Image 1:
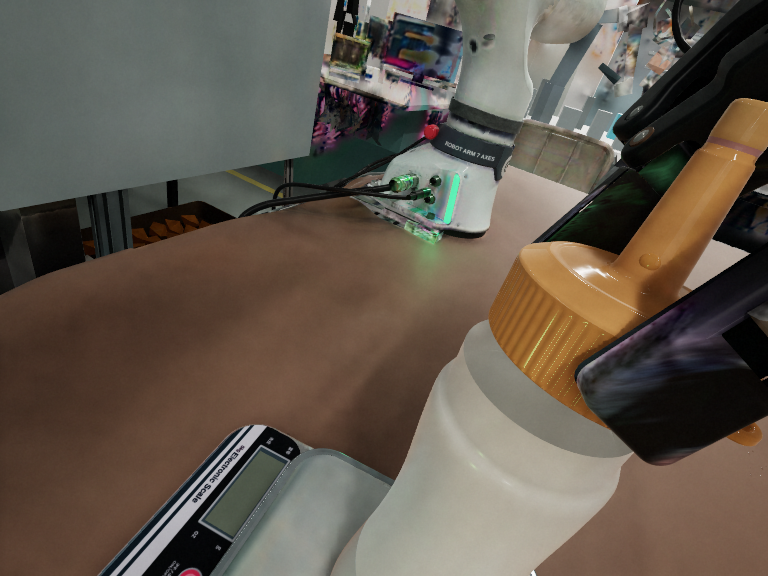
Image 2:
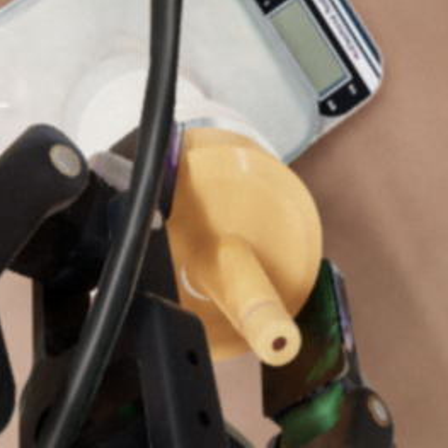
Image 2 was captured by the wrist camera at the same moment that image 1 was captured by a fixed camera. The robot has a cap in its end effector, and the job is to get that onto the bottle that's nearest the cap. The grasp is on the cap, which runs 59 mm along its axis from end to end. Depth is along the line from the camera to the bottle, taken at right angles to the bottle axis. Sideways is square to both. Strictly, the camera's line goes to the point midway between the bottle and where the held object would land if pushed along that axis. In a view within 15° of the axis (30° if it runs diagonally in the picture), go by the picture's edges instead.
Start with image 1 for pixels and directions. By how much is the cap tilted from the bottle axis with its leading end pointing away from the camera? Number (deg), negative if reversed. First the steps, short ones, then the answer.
If it were straight, the cap would be seen about 62° from end-on
It's seen about 66° from end-on
Its tail end leans 66 - 62 = 4° away from the camera, so its leading end points towards the camera
Answer: -4
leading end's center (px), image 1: [591, 357]
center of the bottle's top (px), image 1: [529, 409]
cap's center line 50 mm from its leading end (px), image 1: [727, 155]
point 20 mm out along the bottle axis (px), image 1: [562, 355]
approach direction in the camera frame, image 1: [-0.24, 0.82, 0.52]
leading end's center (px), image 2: [199, 228]
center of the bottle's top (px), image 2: [197, 192]
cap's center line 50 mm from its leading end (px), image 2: [263, 320]
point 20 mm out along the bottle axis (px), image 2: [214, 210]
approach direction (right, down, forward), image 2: [-0.21, -0.03, 0.98]
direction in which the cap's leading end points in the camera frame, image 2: [-0.23, -0.11, 0.97]
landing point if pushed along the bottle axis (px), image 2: [182, 206]
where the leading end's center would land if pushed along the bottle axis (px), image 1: [550, 417]
